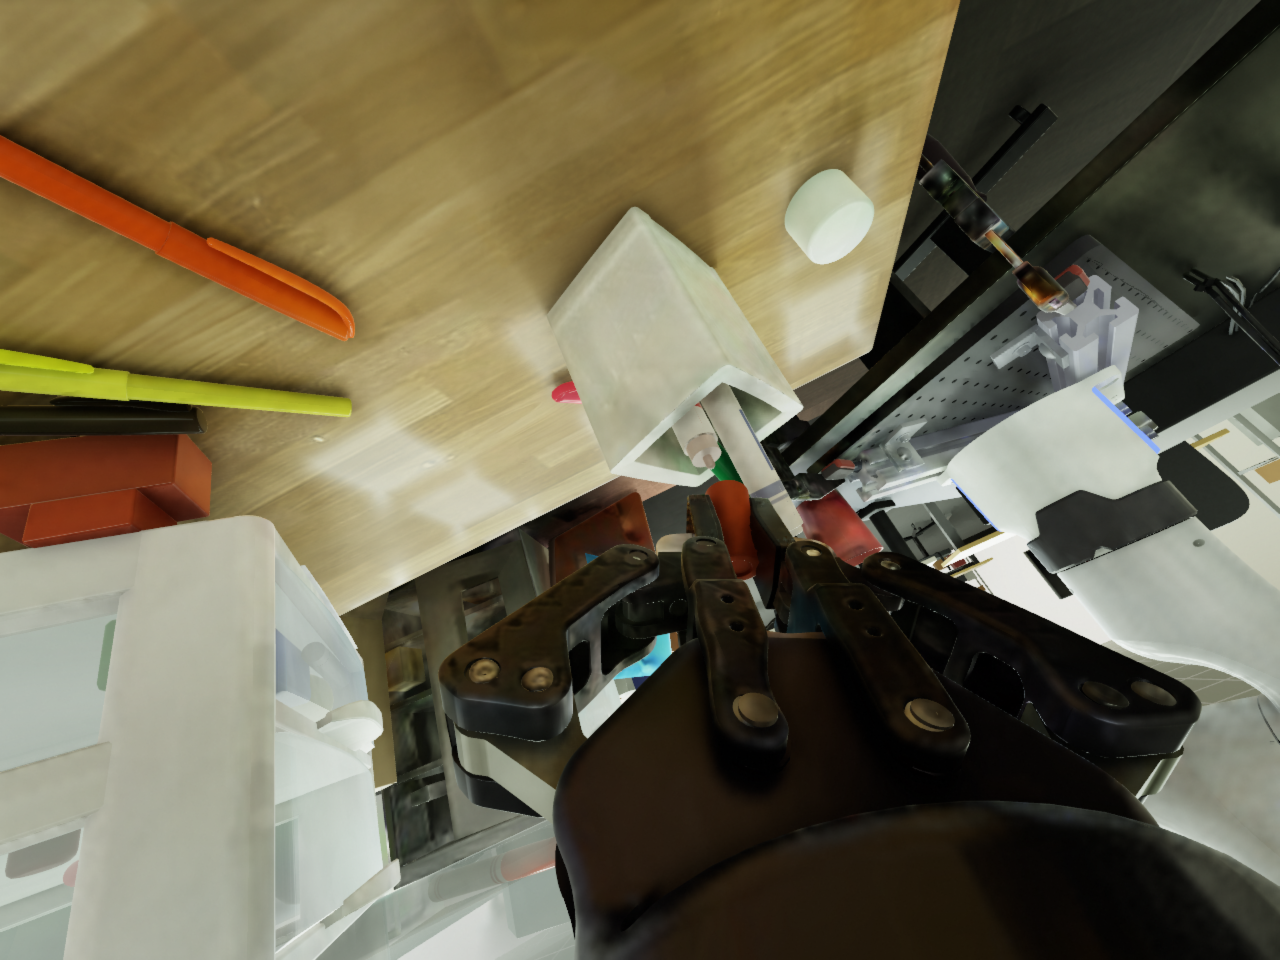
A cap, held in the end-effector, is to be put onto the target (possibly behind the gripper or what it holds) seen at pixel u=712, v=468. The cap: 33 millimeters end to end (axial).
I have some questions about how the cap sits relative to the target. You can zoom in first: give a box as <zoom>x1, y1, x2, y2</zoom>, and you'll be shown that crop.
<zoom>660, 420, 780, 540</zoom>
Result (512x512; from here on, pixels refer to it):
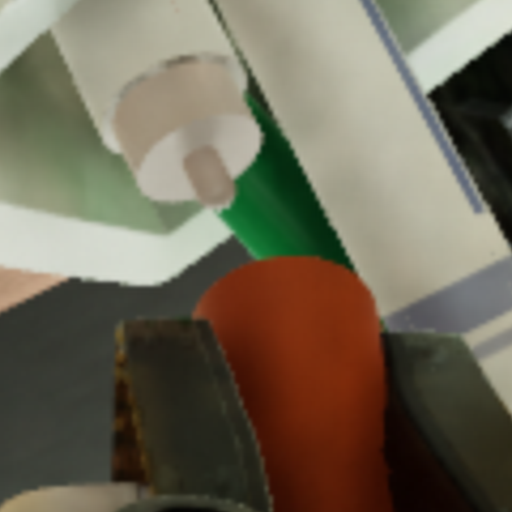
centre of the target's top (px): (223, 205)
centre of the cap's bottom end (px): (283, 321)
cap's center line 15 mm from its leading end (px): (305, 452)
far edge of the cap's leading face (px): (303, 381)
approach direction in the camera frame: [-0.35, -0.83, 0.44]
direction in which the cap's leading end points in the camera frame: [0.02, -0.68, 0.73]
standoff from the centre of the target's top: 12.3 mm
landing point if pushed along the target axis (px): (223, 204)
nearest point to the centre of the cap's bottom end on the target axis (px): (283, 322)
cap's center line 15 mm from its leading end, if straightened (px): (361, 474)
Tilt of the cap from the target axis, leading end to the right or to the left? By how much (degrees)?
12.4° right
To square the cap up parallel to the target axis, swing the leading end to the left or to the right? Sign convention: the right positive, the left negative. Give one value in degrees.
-12.4
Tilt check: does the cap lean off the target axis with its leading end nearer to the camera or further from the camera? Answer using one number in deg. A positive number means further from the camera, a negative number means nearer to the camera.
26.0
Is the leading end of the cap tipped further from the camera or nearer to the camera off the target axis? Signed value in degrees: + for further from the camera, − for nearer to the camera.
26.0
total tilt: 28.6°
